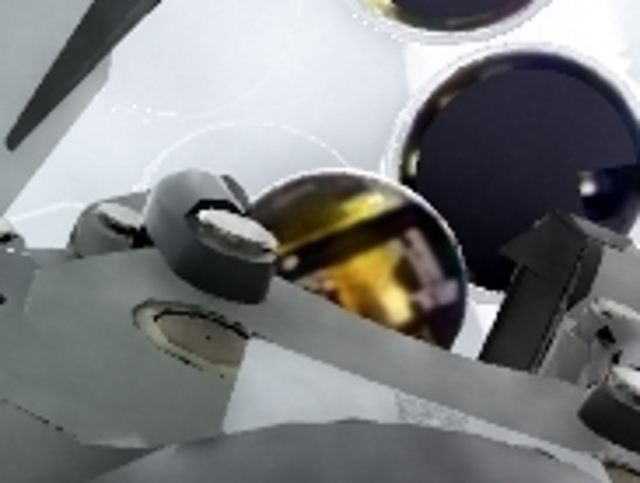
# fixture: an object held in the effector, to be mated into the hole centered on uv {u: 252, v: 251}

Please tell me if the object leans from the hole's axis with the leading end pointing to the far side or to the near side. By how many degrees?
1° to the near side
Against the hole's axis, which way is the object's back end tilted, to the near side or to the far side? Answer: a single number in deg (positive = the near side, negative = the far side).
-1
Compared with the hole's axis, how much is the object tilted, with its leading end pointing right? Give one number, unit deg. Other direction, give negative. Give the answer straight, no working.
1
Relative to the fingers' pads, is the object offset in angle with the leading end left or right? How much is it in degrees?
Hard to tell from this view: somewhere between 4° left and 33° right. A closer look or another angle would help.
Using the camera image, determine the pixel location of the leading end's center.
(341, 288)
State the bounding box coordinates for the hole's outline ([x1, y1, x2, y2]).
[127, 125, 384, 369]
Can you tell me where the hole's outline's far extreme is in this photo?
(216, 361)
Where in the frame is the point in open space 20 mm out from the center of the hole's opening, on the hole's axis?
(232, 293)
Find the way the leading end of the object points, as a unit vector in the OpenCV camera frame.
[0.11, -0.23, 0.97]
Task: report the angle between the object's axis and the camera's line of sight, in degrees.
25
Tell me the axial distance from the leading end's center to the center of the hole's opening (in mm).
4
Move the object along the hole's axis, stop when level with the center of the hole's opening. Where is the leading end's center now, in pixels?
(343, 279)
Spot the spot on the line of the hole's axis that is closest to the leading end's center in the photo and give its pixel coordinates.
(248, 259)
